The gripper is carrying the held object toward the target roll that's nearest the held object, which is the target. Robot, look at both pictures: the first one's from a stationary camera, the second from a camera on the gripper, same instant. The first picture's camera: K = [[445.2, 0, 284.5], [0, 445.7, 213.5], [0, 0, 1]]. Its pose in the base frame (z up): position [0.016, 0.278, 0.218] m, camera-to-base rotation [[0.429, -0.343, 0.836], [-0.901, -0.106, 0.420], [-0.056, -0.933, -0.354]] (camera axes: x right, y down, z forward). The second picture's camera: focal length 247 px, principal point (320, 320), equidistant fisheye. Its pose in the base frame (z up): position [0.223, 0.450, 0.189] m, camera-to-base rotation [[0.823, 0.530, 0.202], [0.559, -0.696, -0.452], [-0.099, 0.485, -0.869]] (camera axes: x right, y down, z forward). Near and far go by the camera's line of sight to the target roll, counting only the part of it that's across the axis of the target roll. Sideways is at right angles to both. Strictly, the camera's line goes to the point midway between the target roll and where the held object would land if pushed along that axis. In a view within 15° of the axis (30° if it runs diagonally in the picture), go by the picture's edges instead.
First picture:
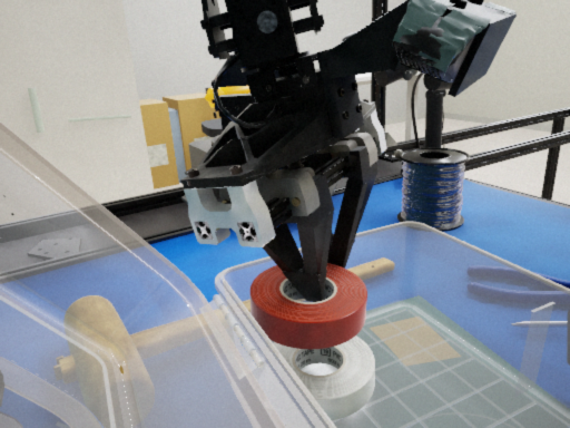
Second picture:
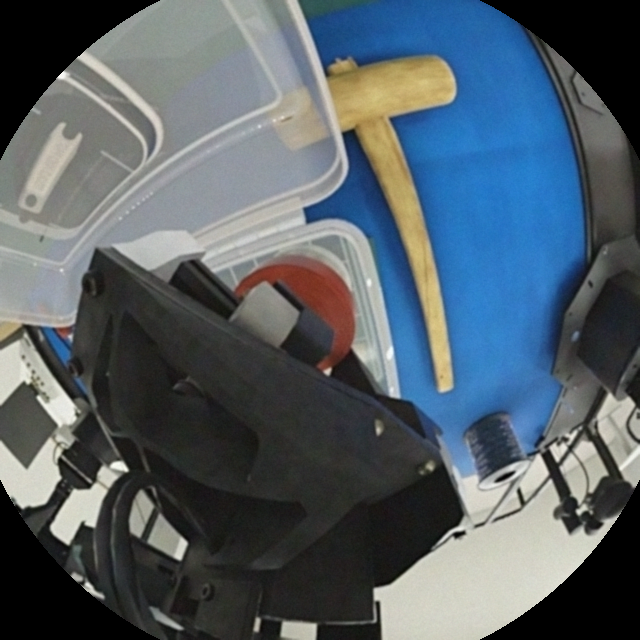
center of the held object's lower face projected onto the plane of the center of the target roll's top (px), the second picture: (304, 289)
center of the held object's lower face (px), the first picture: (307, 312)
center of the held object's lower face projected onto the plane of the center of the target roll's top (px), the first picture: (309, 358)
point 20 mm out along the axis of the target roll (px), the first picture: (318, 333)

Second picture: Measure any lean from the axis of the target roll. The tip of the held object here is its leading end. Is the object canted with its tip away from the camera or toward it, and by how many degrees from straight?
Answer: Tip toward the camera, 3.1°

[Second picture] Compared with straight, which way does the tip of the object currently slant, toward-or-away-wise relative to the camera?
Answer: Toward the camera
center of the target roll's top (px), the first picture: (319, 358)
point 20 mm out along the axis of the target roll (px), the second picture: (297, 308)
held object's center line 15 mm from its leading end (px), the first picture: (308, 292)
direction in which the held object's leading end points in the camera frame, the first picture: [0.01, 0.93, 0.37]

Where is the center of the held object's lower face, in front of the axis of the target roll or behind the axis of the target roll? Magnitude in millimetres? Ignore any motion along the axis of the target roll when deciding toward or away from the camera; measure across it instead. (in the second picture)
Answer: in front, 6.0 mm

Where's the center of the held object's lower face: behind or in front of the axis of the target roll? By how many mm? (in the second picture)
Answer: in front, 6.0 mm
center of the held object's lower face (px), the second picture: (295, 311)
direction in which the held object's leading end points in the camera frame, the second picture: [0.13, -0.52, 0.84]
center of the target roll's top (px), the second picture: (302, 296)

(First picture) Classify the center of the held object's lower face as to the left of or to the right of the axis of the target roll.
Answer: left

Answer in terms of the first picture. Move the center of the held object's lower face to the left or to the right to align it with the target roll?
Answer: right
